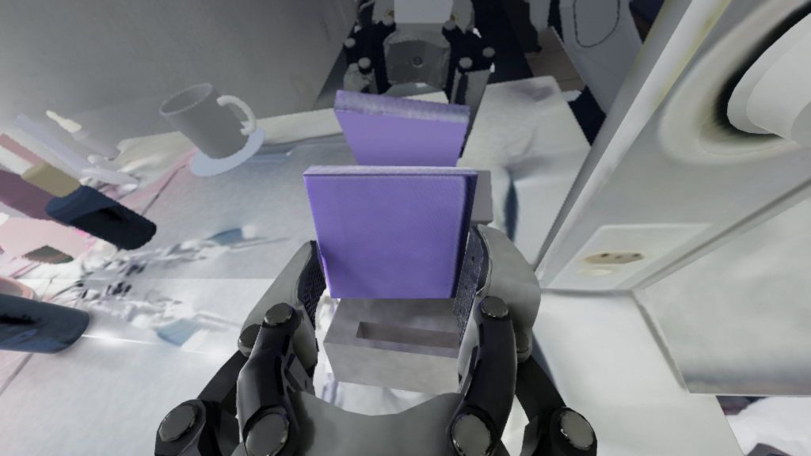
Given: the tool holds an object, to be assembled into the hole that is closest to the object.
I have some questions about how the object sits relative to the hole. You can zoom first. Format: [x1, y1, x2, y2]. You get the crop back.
[270, 120, 570, 420]
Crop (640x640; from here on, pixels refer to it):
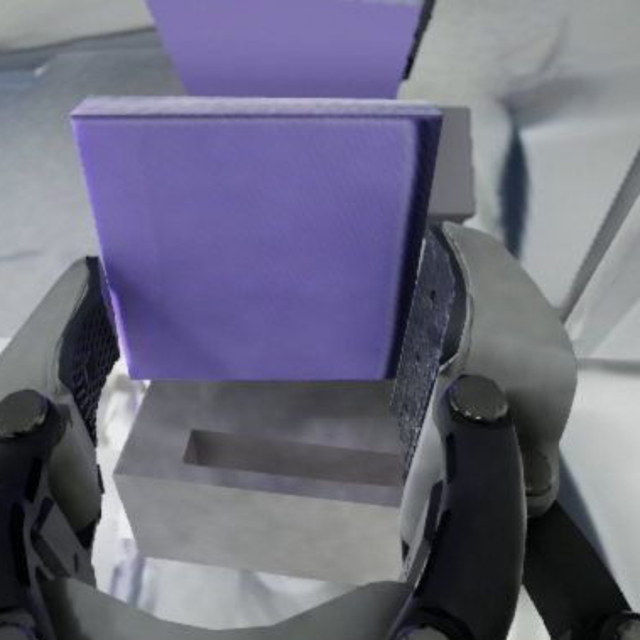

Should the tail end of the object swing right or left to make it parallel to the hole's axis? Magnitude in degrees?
left, 1°

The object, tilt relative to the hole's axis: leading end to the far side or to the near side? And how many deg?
0°

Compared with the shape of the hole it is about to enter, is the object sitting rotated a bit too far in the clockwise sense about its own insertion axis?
No

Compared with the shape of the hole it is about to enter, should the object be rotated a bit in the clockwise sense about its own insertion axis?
Yes

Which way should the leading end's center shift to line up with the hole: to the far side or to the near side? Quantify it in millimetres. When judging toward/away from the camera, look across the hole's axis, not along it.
near side, 7 mm

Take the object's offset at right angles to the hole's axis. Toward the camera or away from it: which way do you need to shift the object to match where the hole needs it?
Toward
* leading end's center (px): (265, 367)
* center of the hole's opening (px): (304, 459)
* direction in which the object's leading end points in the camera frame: [-0.01, 0.81, 0.58]
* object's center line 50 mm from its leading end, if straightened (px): (259, 223)
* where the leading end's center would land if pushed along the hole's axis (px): (268, 438)
